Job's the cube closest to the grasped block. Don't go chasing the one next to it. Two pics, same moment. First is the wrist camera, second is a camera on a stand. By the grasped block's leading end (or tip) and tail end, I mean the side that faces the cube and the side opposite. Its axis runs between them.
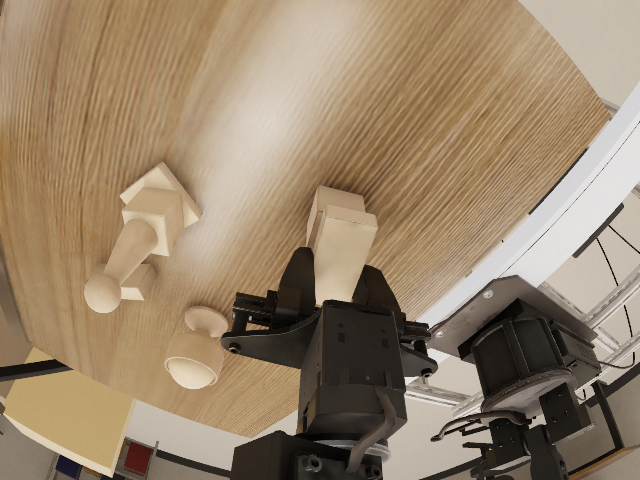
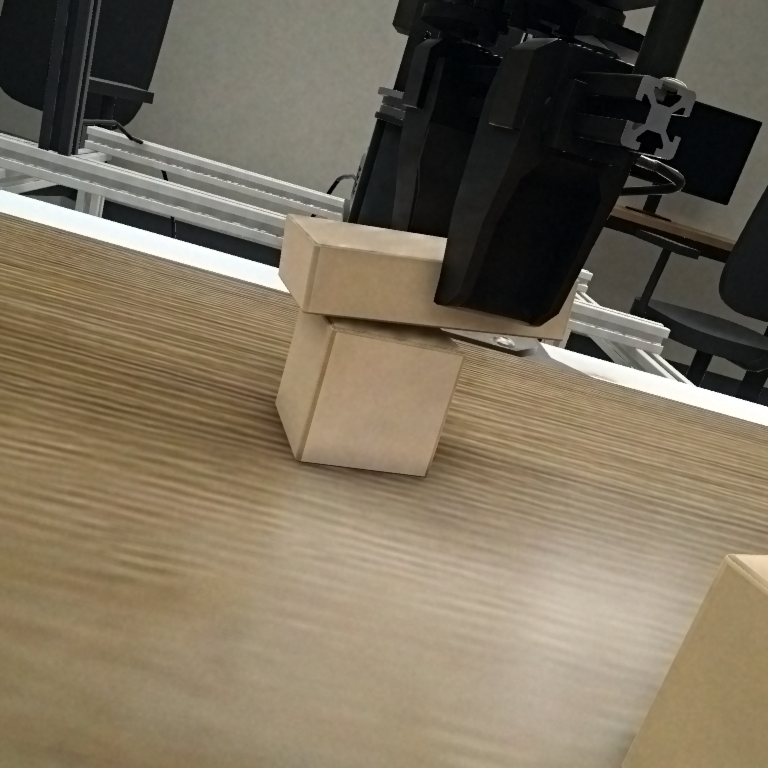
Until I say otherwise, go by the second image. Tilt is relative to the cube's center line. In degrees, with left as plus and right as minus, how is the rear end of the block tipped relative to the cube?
+5°
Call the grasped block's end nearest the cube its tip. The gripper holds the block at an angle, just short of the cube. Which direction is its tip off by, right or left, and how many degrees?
Right, 5 degrees
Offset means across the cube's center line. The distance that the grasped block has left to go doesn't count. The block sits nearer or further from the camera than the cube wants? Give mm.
Further, 6.4 mm.
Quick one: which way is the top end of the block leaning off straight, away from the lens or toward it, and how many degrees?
Toward the lens, 2°
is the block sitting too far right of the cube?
yes
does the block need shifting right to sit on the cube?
no
